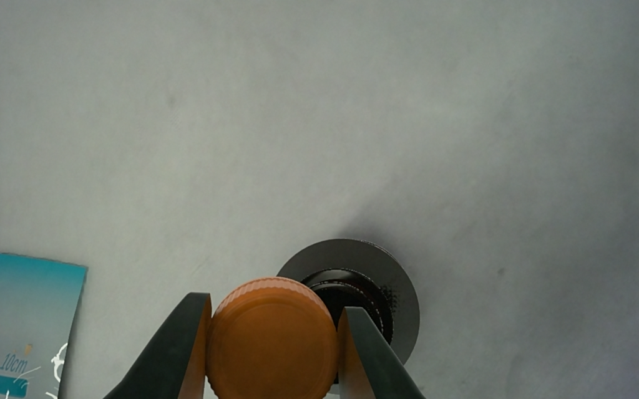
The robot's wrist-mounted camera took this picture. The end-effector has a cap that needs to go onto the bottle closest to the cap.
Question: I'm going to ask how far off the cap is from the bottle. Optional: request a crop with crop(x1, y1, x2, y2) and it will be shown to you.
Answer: crop(140, 19, 520, 399)
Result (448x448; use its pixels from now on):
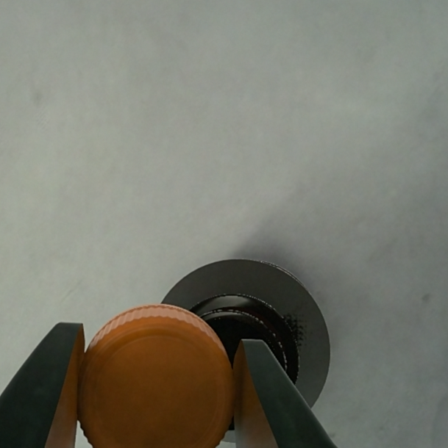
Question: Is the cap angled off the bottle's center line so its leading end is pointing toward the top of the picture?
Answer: yes
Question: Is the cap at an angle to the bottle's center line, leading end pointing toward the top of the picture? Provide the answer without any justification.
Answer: yes
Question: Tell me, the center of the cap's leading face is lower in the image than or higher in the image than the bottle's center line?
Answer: lower
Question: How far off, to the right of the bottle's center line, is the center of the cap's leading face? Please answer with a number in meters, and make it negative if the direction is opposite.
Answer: -0.013
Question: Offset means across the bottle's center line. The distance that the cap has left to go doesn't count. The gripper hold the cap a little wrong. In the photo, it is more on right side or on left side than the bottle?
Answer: Left side
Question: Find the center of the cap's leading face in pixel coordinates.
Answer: [155, 377]
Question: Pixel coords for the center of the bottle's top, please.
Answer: [226, 370]
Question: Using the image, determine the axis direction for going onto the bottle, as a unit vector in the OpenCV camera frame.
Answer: [0.10, 0.07, 0.99]
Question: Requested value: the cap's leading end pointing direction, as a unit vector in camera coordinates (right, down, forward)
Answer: [-0.08, 0.01, 1.00]
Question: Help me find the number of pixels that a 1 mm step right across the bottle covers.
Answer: 5.0
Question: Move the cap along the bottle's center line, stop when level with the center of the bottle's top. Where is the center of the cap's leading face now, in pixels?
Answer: [160, 374]
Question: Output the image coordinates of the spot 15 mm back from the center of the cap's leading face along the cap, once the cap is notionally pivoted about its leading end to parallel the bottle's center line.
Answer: [140, 390]
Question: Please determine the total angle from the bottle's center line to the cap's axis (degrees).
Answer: 11.0 degrees
